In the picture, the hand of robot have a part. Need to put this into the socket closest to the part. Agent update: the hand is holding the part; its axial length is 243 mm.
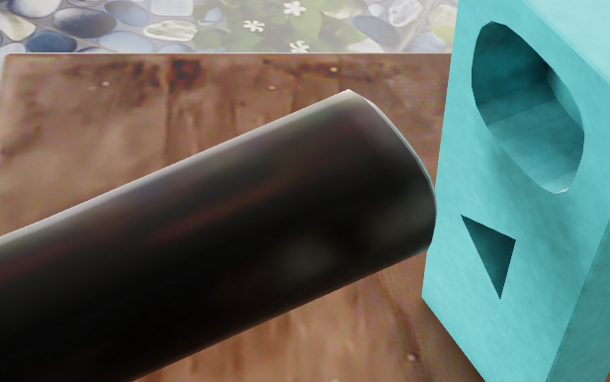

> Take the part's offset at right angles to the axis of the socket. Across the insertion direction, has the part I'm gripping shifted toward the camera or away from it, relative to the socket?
It has shifted away from the camera.
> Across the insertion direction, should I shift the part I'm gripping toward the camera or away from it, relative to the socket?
I should shift it toward the camera.
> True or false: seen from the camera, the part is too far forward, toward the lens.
False
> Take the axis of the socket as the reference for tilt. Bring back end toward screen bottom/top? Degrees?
Toward screen top, 2°
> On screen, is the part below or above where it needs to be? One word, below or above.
below
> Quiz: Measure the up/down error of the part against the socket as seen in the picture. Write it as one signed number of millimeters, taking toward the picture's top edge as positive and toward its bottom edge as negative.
-1.1 mm
